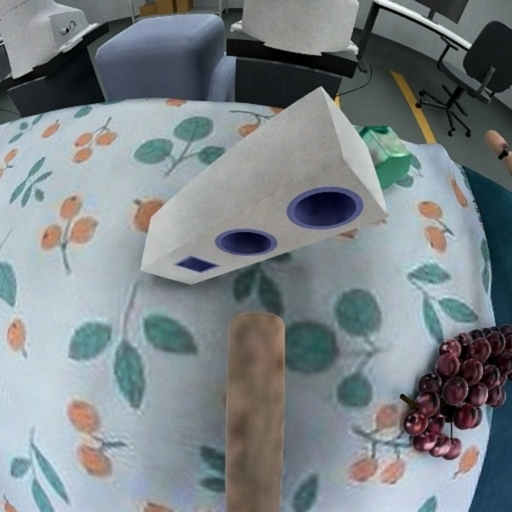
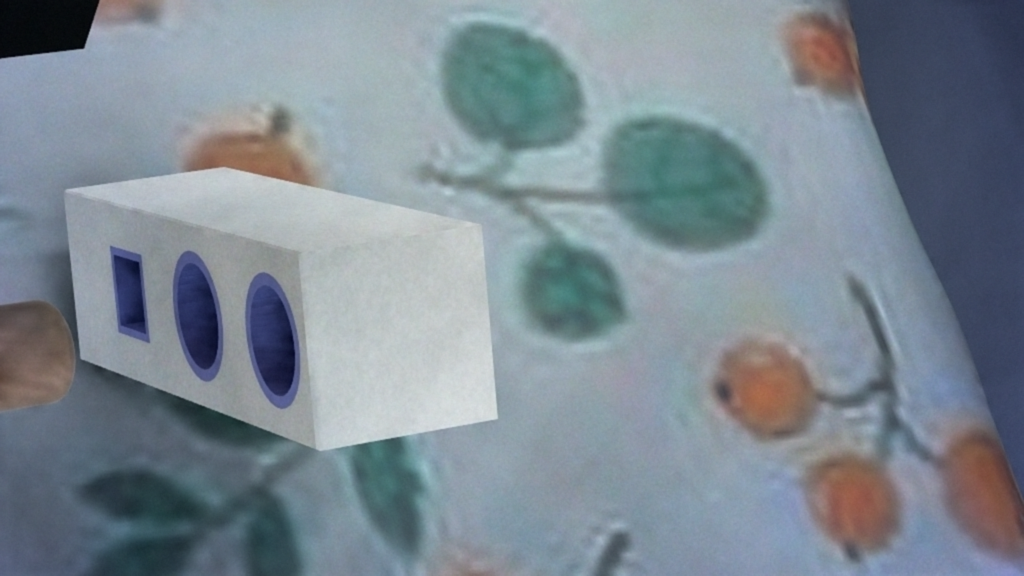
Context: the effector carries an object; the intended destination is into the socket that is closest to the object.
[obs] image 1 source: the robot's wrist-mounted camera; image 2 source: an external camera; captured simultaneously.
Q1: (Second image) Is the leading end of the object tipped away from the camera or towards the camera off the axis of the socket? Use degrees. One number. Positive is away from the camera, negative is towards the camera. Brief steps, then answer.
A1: If it were straight, the object would be seen about 72° from end-on
It's seen about 72° from end-on
Its rear end leans 72 - 72 = 0°
Answer: 0
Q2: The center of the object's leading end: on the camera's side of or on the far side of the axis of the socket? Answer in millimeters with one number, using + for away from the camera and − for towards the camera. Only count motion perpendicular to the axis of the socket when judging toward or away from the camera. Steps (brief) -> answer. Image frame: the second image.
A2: The second image: leading end at (69, 347), socket at (197, 316)
The first image: leading end at (257, 312), socket at (246, 243)
Let g be the gap along the axis, d the offset away from the second image's camera, and s the offset downward in the second image
s ≈ 1.7 mm
In the second image it looks 21.5 mm out along the axis: 0.94 g + 0.35 d = 21.5
In the first image it looks 4.2 mm across the axis (right is positive): -0.53 d + 0.85 s = 4.2
Solving: g = 24.8 mm, d = -5.2 mm
Answer: -5.2
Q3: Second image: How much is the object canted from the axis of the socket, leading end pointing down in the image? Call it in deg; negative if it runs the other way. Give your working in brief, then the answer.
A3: Leading end at (69, 347)
10 mm back along its center line: (10, 356)
If it were straight, that would be at (10, 356)
The difference has a component of 0.1 px up in the image
At about 6.15 px/mm, that's 0.1 / 6.15 = 0.0 mm
Its rear end leans asin(0.0 / 10) = 0° that way
Answer: 0
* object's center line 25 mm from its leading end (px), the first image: (255, 392)
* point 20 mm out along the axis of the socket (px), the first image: (244, 299)
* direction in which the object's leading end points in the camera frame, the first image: [0.02, -0.92, 0.39]
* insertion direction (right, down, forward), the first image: [0.02, -0.92, 0.39]
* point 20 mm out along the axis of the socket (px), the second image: (85, 334)
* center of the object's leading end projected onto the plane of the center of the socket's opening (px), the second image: (209, 324)
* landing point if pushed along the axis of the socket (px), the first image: (258, 240)
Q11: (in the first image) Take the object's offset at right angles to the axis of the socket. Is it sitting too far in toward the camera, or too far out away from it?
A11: Too far in toward the camera
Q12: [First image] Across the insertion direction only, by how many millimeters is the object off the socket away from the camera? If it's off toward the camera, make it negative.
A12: -3.3 mm
